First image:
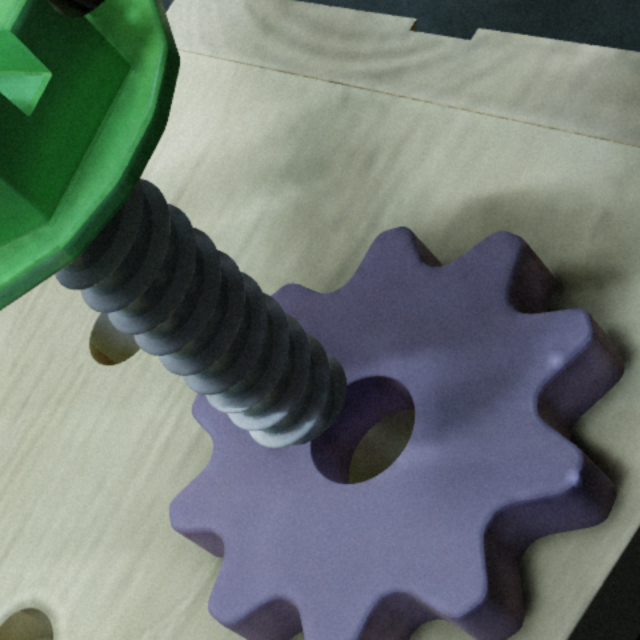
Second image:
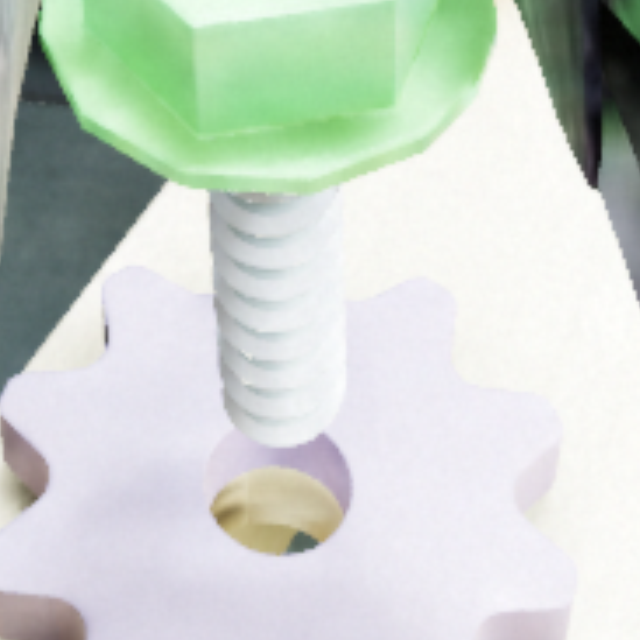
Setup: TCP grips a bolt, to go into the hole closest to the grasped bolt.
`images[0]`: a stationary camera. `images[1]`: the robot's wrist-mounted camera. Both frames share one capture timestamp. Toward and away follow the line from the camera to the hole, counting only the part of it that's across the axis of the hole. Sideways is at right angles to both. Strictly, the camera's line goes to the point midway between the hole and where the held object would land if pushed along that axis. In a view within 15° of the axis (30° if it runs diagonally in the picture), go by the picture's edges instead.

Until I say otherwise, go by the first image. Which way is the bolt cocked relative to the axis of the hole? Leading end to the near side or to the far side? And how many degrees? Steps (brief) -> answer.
If it were straight, the bolt would be seen about 45° from end-on
It's seen about 43° from end-on
Its back end leans 45 - 43 = 2° to the near side, so its leading end points to the far side
So: far side, 2°
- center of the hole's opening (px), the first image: (361, 428)
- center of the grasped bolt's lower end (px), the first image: (303, 399)
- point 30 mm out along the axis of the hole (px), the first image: (200, 293)
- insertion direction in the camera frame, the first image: [0.61, 0.42, 0.67]
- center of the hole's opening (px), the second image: (277, 482)
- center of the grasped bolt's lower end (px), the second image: (282, 394)
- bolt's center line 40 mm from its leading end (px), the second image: (270, 83)
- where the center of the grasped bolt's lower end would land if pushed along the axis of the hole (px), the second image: (280, 464)
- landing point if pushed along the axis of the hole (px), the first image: (357, 443)
